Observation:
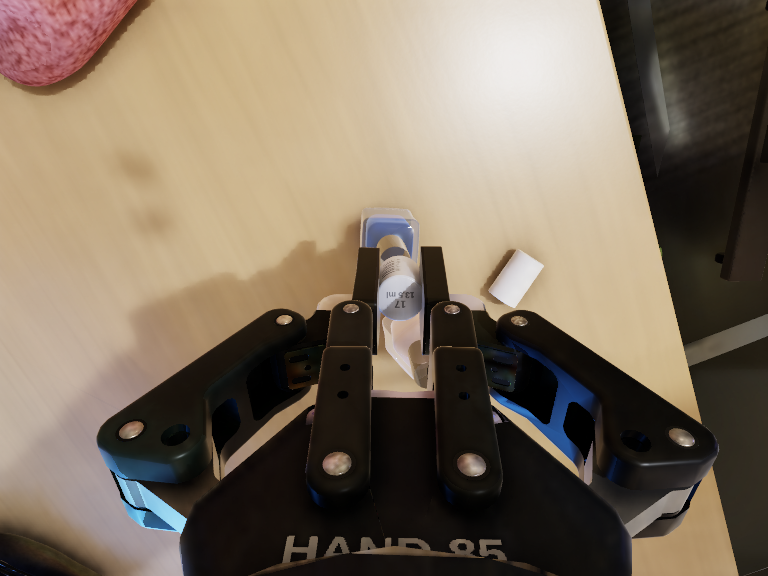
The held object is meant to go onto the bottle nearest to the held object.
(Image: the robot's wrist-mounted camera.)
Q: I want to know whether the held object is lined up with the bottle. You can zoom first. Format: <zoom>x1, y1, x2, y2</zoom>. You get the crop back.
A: <zoom>360, 240, 460, 340</zoom>
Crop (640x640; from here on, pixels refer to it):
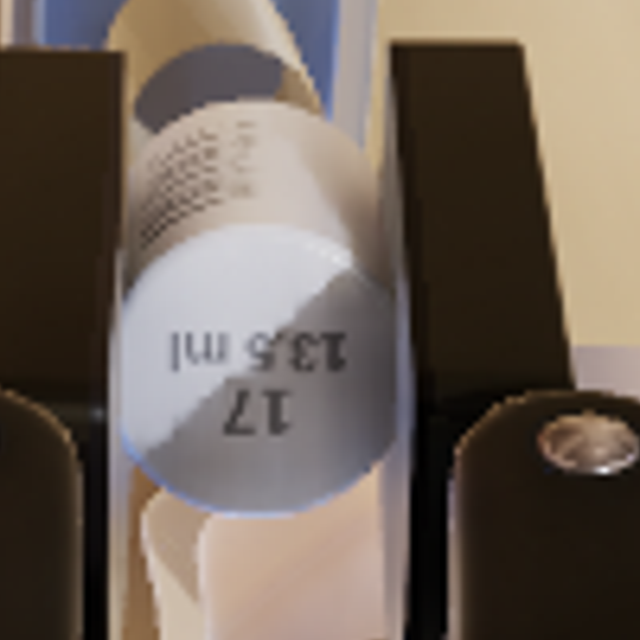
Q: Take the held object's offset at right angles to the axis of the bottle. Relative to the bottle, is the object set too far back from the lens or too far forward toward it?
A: Too far back from the lens, 3.2 mm.
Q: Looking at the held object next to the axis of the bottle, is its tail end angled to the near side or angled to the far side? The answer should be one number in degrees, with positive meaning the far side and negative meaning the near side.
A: -1
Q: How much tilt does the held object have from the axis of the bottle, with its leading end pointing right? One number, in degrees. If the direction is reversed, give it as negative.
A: 4
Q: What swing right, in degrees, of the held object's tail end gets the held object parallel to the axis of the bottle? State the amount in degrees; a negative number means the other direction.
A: 4
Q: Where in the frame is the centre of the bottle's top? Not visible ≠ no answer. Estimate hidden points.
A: [224, 141]
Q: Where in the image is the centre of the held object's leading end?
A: [251, 236]
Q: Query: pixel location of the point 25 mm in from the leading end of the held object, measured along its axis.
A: [256, 362]
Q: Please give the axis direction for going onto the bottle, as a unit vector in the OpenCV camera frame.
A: [-0.06, -0.29, 0.95]
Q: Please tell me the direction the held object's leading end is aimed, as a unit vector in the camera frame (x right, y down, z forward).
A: [0.02, -0.29, 0.96]
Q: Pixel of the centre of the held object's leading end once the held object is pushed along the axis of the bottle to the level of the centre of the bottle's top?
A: [236, 188]
